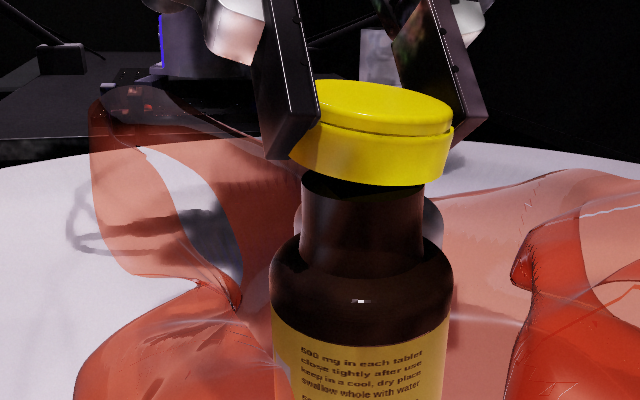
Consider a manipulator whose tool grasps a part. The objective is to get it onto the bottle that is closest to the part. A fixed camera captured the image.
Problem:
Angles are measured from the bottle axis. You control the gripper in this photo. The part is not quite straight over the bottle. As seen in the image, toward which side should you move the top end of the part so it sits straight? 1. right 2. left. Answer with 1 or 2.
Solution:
2

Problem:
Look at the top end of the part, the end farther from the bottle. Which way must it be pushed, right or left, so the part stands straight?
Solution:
Left
